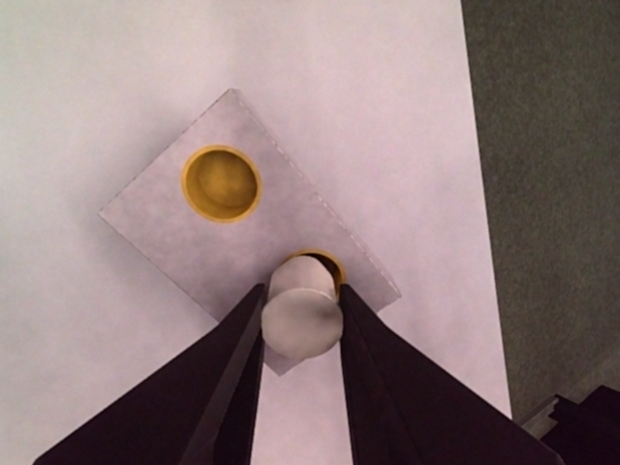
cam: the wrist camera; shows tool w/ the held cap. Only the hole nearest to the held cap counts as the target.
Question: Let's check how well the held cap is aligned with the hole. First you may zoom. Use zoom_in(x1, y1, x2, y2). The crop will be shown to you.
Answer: zoom_in(230, 220, 390, 380)
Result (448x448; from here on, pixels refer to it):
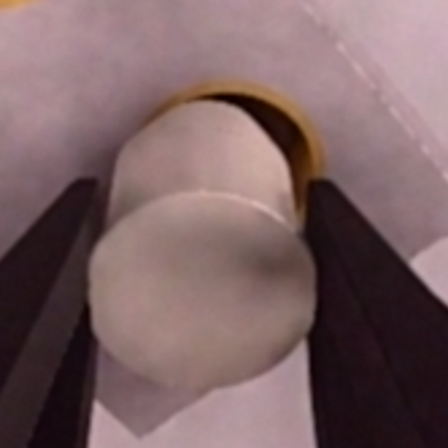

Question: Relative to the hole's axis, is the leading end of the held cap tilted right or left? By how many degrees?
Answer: 0°

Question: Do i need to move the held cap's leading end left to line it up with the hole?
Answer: no
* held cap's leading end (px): (201,180)
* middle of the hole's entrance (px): (226,171)
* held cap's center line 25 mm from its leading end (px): (201,290)
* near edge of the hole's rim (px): (224,92)
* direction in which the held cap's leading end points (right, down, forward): [-0.02, -0.36, 0.93]
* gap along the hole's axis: 2.3 mm
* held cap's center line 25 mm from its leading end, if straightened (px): (203,293)
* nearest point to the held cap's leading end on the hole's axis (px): (227,180)
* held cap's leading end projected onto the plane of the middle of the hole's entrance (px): (201,171)
